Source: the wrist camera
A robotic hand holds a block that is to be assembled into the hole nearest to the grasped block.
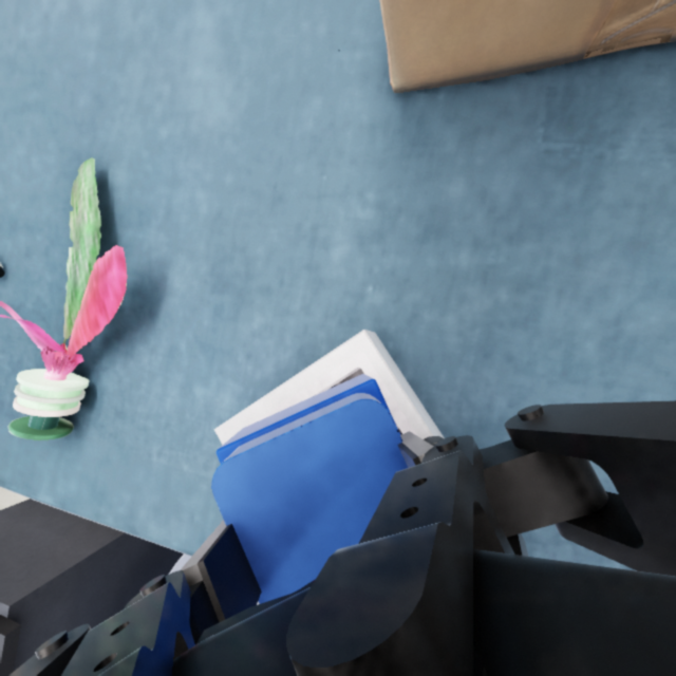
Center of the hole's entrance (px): (340, 455)
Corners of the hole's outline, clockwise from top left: (258, 431), (359, 366), (433, 482), (322, 543)
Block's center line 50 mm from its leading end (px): (331, 509)
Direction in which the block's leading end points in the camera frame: [-0.02, 0.06, 1.00]
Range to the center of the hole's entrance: 18.8 cm
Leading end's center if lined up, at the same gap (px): (334, 464)
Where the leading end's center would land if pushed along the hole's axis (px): (337, 454)
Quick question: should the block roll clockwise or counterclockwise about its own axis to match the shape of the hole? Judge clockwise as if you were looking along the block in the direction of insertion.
Counterclockwise
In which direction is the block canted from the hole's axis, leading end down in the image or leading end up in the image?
Down
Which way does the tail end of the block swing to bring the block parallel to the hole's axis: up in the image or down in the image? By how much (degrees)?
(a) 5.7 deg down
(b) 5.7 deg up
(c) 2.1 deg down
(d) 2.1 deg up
c
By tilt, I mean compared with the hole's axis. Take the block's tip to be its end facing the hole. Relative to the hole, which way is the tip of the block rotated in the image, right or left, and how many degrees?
Left, 14.8 degrees
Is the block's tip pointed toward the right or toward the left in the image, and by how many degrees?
Toward the left, 14.8°
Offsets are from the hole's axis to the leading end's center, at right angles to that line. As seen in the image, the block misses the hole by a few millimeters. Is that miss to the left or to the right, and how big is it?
To the left, 1.6 mm
